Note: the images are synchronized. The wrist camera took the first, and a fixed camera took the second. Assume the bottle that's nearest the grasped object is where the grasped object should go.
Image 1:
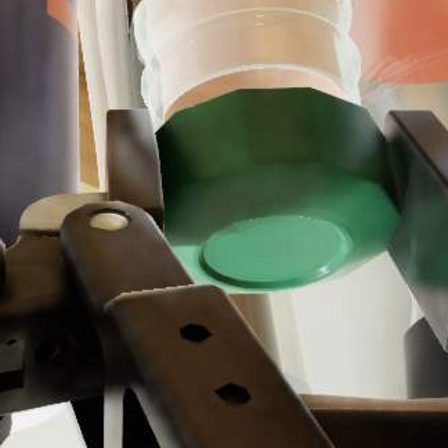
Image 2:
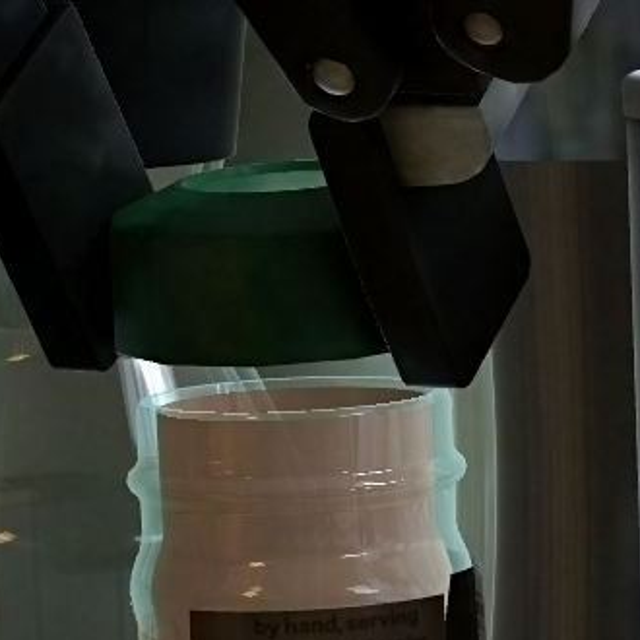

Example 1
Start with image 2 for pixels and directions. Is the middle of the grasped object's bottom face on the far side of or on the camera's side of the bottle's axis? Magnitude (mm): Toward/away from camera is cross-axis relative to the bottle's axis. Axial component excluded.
1.8 mm to the far side

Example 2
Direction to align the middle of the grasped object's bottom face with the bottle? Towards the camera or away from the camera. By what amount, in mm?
1.8 mm towards

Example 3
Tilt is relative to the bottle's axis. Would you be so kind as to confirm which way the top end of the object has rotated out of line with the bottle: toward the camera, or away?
Toward

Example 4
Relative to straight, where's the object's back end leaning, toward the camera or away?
It's leaning toward the camera.

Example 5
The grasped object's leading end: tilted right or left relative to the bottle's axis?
Right
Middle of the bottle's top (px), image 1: [254, 122]
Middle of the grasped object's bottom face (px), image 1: [258, 162]
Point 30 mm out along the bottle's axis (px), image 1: [276, 288]
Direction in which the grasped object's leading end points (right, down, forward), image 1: [0.02, -0.79, 0.61]
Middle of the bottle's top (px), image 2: [293, 393]
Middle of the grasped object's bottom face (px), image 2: [297, 332]
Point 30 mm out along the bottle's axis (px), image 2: [281, 122]
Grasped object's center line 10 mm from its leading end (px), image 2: [290, 242]
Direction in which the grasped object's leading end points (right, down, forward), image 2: [0.08, 0.98, 0.21]
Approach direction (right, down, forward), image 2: [0.04, 0.99, 0.13]
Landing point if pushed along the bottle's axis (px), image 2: [299, 391]
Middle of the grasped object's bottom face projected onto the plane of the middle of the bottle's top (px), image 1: [254, 129]
